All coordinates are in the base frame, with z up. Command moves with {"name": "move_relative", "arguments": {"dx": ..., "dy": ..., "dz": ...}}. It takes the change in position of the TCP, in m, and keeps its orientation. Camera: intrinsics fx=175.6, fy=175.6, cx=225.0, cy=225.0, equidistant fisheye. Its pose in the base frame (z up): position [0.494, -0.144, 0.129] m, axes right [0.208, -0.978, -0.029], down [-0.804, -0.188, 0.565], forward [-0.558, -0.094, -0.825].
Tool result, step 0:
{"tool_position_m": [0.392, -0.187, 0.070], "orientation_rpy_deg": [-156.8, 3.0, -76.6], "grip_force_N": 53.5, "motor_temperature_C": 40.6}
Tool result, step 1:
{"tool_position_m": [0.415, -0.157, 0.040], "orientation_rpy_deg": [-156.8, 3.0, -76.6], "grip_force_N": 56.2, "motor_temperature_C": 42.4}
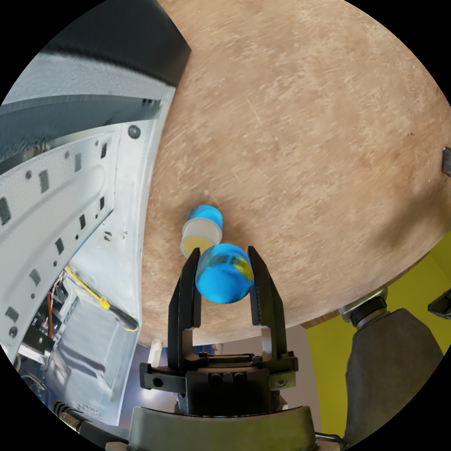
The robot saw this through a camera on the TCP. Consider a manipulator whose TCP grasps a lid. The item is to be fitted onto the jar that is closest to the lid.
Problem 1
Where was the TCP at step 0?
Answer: [0.392, -0.187, 0.070]
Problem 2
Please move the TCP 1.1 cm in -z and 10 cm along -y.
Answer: {"name": "move_relative", "arguments": {"dx": 0.000, "dy": -0.100, "dz": -0.011}}
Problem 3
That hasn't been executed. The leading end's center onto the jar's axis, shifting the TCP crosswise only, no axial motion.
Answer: {"name": "move_relative", "arguments": {"dx": -0.003, "dy": 0.018, "dz": 0.000}}
